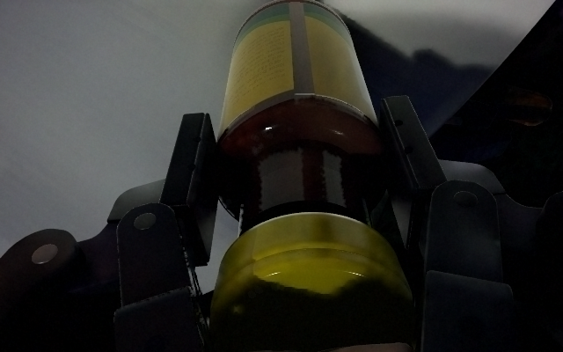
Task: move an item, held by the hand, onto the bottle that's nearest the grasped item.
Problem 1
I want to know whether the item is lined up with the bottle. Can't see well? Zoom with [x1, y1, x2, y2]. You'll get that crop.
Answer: [190, 82, 460, 352]
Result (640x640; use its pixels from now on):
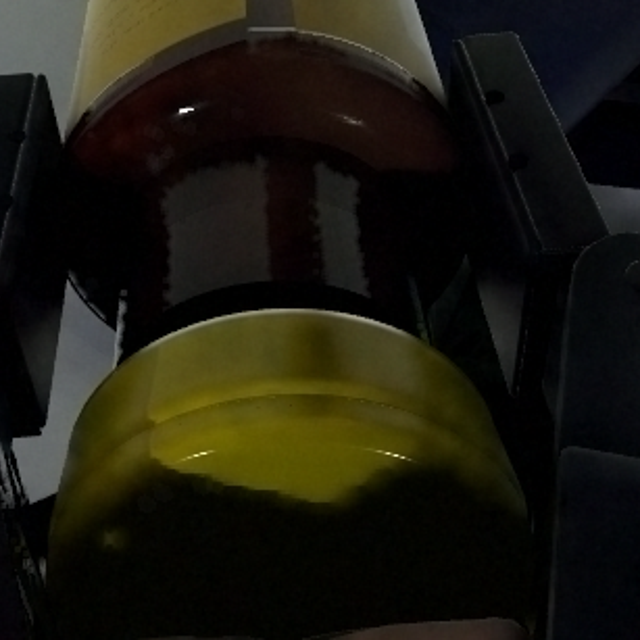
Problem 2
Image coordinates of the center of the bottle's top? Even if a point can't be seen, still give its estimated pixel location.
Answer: (273, 395)
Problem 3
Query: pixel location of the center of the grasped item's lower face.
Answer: (281, 476)
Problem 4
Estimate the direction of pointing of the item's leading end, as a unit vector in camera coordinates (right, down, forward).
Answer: [0.00, -0.55, 0.83]
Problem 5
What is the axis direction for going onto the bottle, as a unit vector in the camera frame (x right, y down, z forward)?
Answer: [-0.01, -0.66, 0.75]
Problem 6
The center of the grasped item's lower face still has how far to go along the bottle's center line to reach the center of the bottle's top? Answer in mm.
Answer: 10.0 mm
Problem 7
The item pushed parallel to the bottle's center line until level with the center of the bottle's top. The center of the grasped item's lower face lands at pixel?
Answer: (275, 391)
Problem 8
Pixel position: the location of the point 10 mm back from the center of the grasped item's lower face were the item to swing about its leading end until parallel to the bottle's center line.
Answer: (288, 576)
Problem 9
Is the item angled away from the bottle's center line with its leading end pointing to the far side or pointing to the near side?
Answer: far side
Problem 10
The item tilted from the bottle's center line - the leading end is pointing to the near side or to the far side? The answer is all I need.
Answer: far side
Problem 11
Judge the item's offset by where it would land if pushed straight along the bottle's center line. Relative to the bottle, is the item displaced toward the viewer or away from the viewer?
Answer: Toward the viewer
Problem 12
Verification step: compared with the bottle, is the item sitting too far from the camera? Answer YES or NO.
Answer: NO
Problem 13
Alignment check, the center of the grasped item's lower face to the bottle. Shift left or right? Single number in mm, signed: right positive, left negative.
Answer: -0.3
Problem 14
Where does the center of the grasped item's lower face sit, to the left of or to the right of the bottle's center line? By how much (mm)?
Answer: right, 0.3 mm
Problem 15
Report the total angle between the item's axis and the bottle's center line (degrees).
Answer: 7°
